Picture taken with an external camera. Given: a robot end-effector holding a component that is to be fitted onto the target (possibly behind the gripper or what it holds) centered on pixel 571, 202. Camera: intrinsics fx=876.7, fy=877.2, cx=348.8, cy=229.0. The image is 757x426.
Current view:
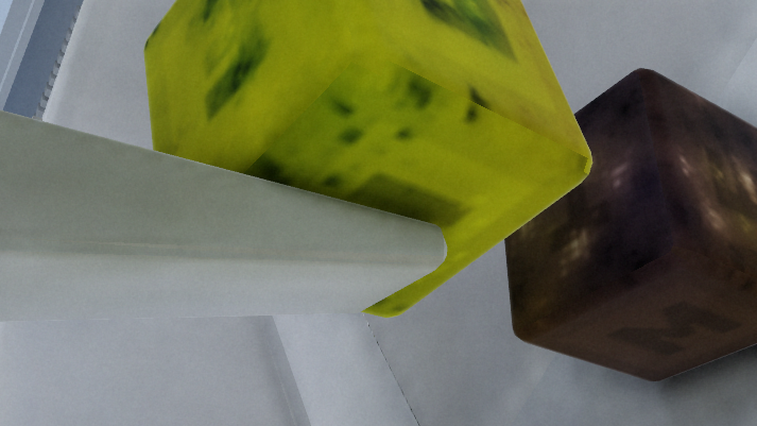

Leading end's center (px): [453, 146]
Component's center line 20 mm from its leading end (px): [341, 98]
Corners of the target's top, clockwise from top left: [493, 167], [638, 60], [678, 251], [508, 338]
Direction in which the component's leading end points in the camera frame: [0.75, 0.24, 0.61]
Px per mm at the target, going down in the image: 6.2
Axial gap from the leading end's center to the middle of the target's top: 32 mm
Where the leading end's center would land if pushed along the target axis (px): [621, 218]
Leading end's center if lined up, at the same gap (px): [412, 135]
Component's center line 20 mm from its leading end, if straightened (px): [327, 92]
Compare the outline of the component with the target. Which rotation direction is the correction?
Clockwise
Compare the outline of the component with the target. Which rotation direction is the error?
Counterclockwise
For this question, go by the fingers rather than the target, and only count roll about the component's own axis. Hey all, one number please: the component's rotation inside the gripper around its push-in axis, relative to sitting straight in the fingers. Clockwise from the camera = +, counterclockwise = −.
-12°
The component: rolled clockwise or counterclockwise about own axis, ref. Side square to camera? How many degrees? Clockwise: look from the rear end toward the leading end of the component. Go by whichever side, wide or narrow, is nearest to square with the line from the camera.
36 degrees clockwise
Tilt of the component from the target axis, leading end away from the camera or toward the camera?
Away
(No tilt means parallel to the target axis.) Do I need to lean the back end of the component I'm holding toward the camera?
No.
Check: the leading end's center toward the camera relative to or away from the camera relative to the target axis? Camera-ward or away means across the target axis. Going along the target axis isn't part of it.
Toward
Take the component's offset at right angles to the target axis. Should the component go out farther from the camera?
Yes
